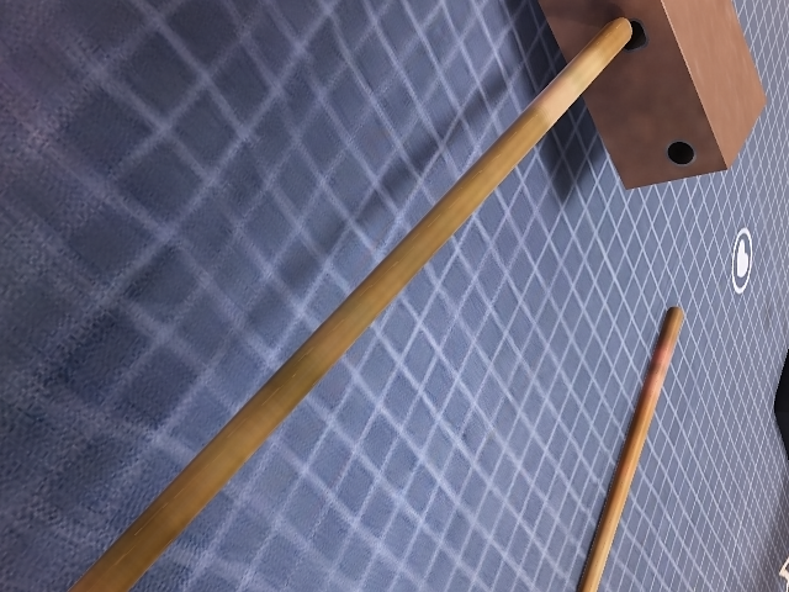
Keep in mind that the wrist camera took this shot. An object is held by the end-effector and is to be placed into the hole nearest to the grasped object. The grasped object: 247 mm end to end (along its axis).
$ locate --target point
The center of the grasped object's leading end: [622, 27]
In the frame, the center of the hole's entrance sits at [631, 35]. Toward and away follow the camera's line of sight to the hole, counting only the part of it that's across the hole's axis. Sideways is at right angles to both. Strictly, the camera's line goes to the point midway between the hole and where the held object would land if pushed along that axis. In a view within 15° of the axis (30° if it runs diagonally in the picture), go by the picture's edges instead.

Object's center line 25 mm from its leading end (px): [585, 66]
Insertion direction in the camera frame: [0.55, -0.62, 0.56]
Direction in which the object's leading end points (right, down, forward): [0.56, -0.62, 0.55]
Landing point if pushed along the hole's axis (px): [628, 20]
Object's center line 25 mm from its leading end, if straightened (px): [586, 67]
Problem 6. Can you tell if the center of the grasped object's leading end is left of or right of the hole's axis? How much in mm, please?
Left, 3 mm
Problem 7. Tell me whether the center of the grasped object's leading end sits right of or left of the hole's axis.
Left
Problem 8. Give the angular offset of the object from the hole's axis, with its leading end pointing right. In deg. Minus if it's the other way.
+1
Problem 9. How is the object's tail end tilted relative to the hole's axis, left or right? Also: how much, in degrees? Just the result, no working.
Left, 1°
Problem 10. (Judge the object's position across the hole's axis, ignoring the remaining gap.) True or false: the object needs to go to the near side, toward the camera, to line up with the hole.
False
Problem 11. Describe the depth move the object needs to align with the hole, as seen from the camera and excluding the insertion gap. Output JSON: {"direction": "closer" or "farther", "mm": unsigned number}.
{"direction": "farther", "mm": 3}
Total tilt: 1°
